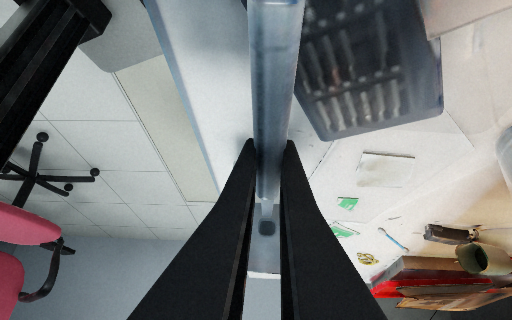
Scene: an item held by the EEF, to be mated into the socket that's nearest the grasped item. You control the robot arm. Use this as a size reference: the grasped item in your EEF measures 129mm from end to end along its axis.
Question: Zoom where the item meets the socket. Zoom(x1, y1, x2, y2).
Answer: zoom(230, 160, 330, 260)
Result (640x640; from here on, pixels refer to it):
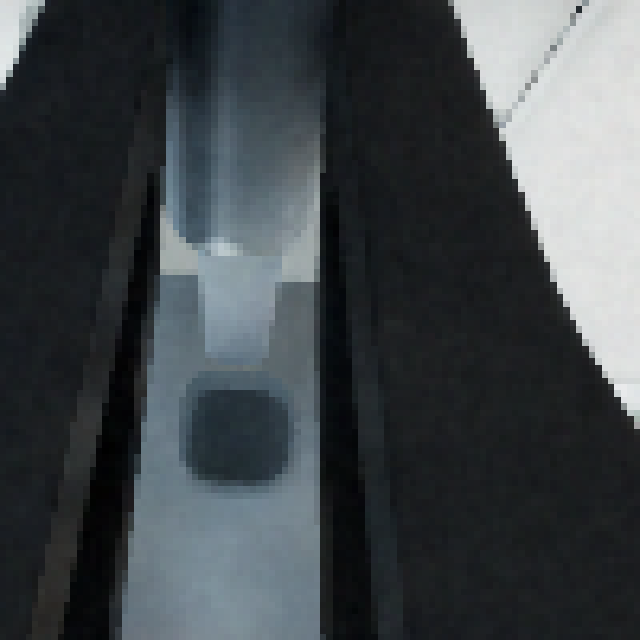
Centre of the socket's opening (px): [235, 426]
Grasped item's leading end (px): [236, 336]
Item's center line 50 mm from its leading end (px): [248, 77]
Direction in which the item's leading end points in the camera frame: [0.02, 0.47, 0.88]

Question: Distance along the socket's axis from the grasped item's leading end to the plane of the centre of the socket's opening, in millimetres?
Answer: Unclear from nearly end-on: roughly 6 to 25 mm. A side view would settle it.
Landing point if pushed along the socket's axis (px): [238, 358]

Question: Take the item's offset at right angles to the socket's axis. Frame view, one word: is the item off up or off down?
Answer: up

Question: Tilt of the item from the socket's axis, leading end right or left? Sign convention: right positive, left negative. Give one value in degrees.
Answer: -1.6

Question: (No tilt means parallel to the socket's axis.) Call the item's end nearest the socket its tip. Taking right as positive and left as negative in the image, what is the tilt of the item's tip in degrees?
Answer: -1.6°

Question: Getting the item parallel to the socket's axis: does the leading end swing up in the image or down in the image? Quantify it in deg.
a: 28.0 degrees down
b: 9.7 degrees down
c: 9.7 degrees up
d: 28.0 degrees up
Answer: c

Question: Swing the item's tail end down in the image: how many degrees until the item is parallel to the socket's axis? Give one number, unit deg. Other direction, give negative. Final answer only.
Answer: 9.7
